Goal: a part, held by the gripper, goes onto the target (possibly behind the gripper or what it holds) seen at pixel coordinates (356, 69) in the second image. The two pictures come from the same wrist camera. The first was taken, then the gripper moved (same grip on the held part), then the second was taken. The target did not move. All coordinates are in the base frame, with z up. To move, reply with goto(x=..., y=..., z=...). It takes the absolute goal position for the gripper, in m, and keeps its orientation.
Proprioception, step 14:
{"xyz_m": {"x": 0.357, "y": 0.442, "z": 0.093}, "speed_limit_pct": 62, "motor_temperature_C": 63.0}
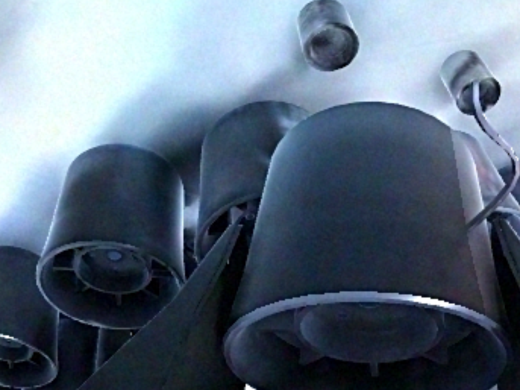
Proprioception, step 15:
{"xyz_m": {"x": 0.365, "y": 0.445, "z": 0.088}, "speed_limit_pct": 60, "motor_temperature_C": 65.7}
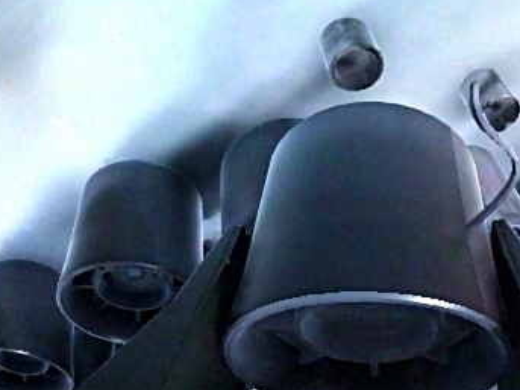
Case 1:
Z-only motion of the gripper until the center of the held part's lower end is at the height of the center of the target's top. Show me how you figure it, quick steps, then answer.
Now at {"x": 0.365, "y": 0.445, "z": 0.088}
Move by {"x": 0.000, "y": 0.000, "z": -0.045}
x: 0.365 + 0.000 = 0.365
y: 0.445 + 0.000 = 0.445
z: 0.088 - 0.045 = 0.043
Final answer: goto(x=0.365, y=0.445, z=0.043)
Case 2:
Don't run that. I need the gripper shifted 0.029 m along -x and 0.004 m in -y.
goto(x=0.336, y=0.441, z=0.088)
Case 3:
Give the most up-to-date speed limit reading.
60%
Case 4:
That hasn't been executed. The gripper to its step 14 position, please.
goto(x=0.357, y=0.442, z=0.093)
